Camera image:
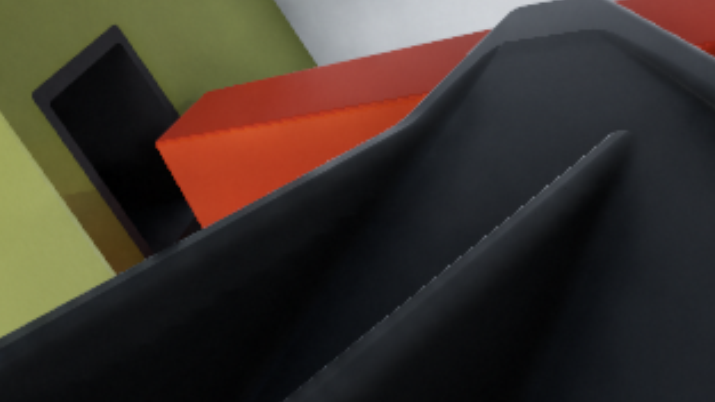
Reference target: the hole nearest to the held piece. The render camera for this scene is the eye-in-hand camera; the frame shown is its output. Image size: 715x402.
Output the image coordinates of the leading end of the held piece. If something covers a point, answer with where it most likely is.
(217, 182)
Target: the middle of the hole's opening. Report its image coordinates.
(139, 146)
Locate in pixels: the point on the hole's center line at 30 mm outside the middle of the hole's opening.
(264, 92)
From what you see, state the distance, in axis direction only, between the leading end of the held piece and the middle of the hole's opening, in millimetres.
9 mm
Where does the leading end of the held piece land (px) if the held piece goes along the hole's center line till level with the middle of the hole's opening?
(183, 194)
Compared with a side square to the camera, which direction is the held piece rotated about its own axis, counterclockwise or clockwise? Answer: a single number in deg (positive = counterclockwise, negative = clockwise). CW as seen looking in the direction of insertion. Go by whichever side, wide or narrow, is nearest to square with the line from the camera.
33
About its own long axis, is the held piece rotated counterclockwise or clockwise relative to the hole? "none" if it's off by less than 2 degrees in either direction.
none
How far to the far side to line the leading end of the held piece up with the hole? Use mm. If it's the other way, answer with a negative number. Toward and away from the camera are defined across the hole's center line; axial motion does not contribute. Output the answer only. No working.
-7
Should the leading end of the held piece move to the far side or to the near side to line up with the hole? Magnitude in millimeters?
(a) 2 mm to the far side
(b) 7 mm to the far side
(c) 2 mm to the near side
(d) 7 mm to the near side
d
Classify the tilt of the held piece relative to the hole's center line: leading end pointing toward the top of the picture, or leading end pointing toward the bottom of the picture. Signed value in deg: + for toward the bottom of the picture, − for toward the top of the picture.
-9
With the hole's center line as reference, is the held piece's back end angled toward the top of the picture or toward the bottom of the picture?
down
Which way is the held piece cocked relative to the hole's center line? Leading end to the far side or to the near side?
far side
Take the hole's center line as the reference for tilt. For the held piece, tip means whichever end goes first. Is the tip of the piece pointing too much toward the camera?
No
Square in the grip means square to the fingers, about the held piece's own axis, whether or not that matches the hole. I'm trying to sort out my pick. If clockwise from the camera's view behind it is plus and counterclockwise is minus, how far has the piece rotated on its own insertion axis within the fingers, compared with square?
6°
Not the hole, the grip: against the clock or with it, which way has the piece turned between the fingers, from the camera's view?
with
